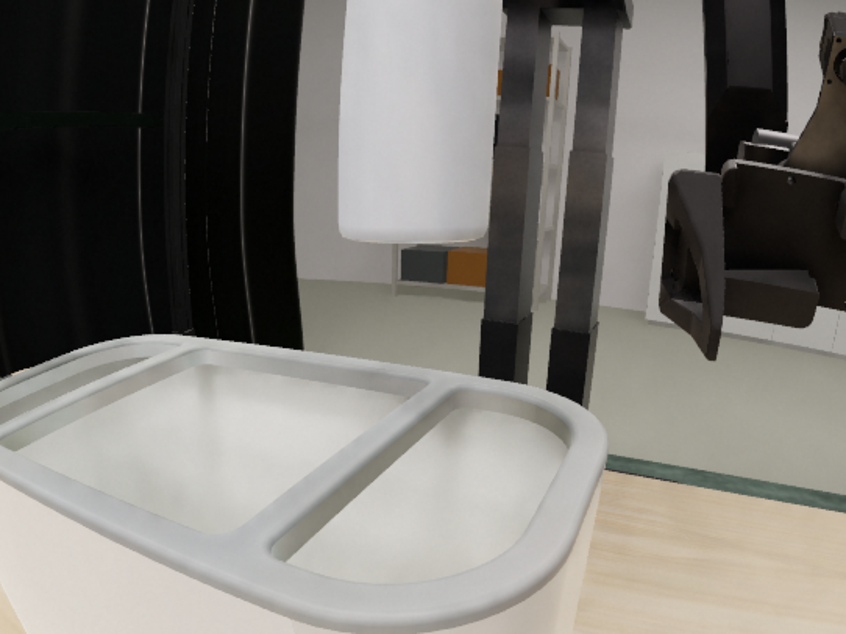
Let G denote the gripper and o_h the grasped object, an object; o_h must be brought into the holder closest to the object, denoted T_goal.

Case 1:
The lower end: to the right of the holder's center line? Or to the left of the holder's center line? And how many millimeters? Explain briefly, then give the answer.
Lower end at x=412, y=236, holder at x=463, y=459
Gap along the axis ≈ 31.6 mm
Pushed straight in, it lands at x=410, y=413
Its miss has a component of 53.3 px left
Scale that way ≈ 5.96 px/mm
Offset = 53.3 / 5.96 = 8.9 mm
So: left, 8.9 mm

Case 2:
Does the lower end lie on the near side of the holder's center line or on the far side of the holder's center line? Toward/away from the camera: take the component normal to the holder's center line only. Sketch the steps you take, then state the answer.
Lower end at x=412, y=236, holder at x=463, y=459
Gap along the axis ≈ 31.6 mm
Pushed straight in, it lands at x=410, y=413
Its miss has a component of 45.2 px to the far side
Scale that way ≈ 2.48 px/mm
Offset = 45.2 / 2.48 = 18.2 mm
So: far side

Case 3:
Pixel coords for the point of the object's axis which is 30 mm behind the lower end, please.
x=420, y=59

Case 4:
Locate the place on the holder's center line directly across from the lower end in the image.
x=472, y=250
